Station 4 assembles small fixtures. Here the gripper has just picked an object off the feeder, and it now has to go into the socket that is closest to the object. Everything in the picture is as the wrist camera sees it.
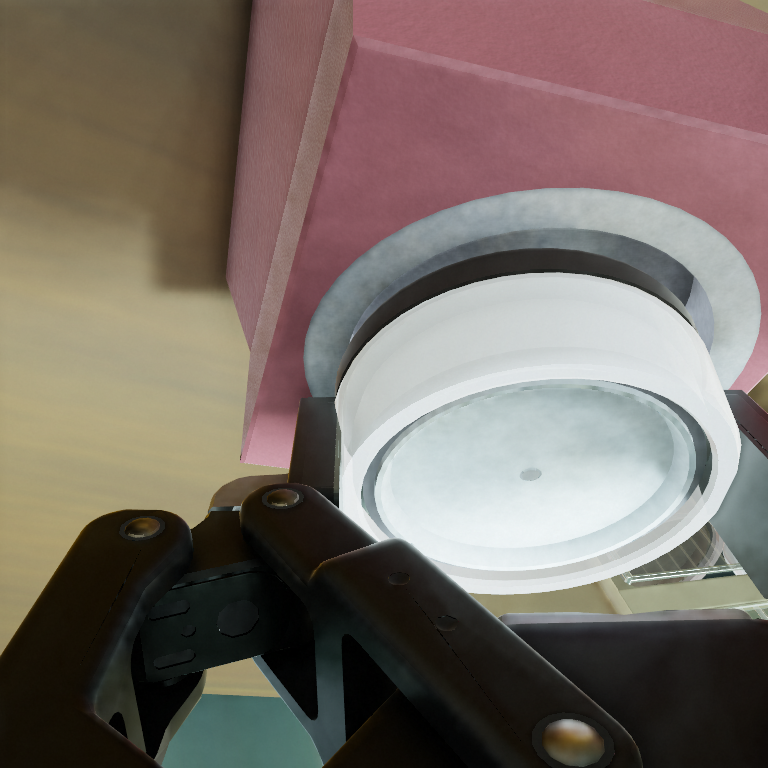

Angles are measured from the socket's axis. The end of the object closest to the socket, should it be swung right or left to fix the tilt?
It should be swung right.
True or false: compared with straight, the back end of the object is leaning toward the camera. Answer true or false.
true
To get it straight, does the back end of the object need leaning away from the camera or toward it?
Away from the camera
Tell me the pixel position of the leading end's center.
x=514, y=384
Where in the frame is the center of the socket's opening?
x=526, y=364
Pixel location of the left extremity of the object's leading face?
x=341, y=414
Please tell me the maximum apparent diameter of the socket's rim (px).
370 px
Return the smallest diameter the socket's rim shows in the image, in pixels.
229 px
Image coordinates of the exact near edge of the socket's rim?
x=508, y=232
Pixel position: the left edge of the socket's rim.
x=351, y=390
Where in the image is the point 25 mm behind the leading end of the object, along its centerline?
x=533, y=489
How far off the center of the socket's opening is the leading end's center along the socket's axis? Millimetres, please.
5.0 mm
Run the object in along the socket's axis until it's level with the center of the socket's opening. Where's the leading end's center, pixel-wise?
x=511, y=365
